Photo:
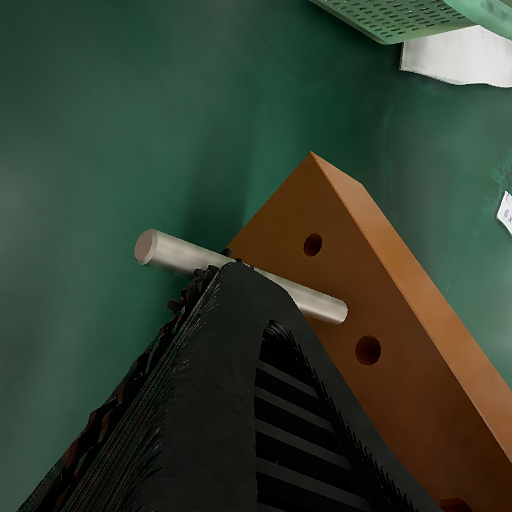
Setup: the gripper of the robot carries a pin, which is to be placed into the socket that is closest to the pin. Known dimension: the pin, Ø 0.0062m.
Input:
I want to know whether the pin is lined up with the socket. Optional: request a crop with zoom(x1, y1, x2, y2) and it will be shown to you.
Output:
zoom(260, 230, 440, 410)
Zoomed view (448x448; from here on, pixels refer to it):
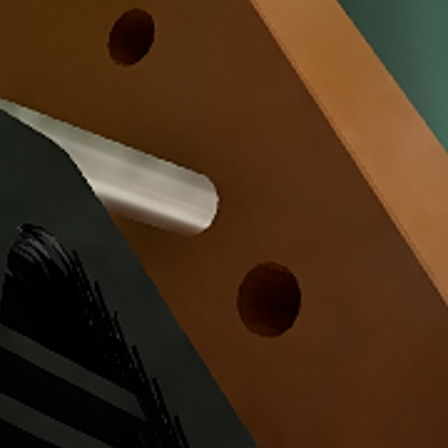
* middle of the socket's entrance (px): (268, 299)
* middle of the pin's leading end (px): (194, 205)
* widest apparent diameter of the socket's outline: 76 px
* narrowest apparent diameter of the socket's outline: 63 px
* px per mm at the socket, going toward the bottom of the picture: 9.5
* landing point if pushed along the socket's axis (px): (288, 236)

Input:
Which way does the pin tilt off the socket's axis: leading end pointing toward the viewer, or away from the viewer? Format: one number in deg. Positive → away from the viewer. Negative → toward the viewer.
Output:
+4
